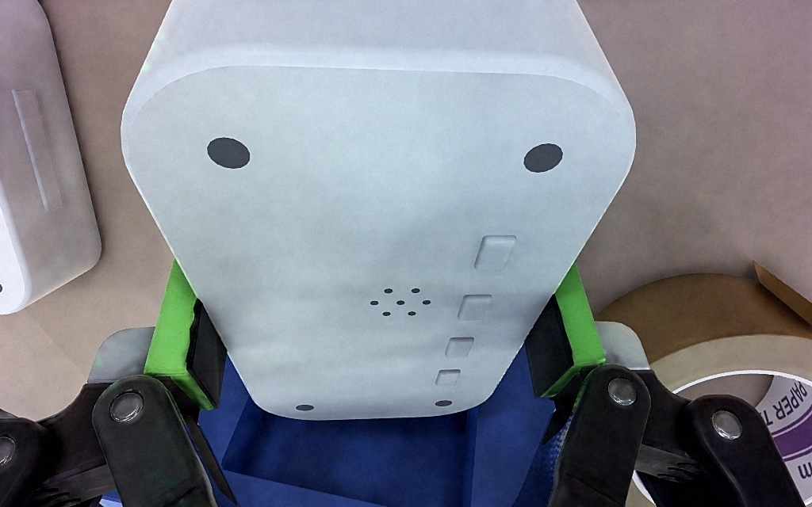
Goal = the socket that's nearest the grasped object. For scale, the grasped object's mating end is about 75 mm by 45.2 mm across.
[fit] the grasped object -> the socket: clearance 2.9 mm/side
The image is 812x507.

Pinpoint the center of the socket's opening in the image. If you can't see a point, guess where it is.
(361, 418)
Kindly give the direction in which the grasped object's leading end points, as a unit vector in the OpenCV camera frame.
[-0.07, 0.59, 0.81]
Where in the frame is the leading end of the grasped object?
(373, 358)
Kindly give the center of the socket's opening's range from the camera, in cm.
17.8 cm
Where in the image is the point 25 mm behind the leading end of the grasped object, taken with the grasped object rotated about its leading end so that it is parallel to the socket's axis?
(376, 320)
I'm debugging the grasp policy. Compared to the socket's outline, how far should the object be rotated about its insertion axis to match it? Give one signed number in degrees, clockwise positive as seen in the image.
14°
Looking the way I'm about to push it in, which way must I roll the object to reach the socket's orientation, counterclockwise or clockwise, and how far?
Clockwise, 14°.
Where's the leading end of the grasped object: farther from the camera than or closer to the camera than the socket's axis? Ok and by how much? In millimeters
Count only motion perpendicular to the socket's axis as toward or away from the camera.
21.0 mm farther
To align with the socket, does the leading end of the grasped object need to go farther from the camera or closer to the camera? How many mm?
21.0 mm closer
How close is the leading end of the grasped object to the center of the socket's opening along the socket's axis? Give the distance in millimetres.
5.1 mm
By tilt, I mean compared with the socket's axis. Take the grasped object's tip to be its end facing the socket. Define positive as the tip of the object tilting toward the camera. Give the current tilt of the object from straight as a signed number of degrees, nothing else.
-6
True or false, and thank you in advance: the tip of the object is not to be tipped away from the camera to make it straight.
True
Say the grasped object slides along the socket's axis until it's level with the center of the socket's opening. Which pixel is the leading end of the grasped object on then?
(372, 365)
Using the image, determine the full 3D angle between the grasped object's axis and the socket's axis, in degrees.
6
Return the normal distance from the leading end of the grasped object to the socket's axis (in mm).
21.2
